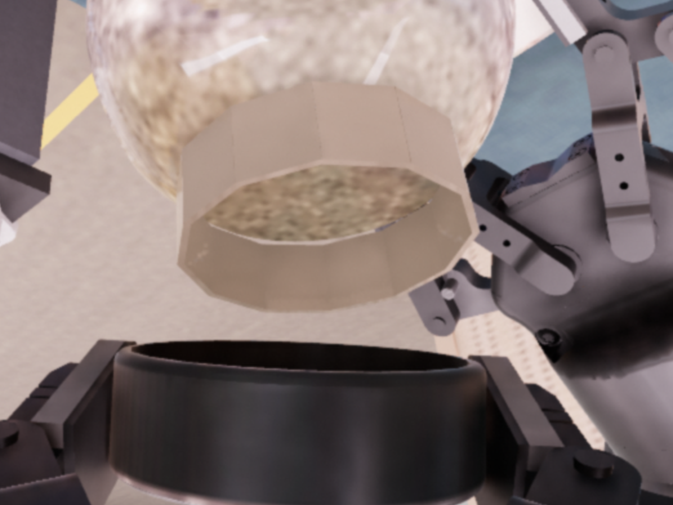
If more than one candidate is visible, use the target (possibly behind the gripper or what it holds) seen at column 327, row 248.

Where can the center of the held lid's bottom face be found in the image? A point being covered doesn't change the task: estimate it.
(298, 353)
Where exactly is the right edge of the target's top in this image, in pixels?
(479, 232)
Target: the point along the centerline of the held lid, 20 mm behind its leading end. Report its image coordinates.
(295, 466)
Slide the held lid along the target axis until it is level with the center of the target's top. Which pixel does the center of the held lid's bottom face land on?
(289, 254)
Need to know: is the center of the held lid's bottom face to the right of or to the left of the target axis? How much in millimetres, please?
left, 7.5 mm
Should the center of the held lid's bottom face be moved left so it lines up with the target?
no
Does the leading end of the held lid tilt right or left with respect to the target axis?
right
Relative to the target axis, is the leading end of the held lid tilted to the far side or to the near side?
near side
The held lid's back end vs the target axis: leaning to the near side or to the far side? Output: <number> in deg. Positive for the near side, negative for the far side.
-26.8
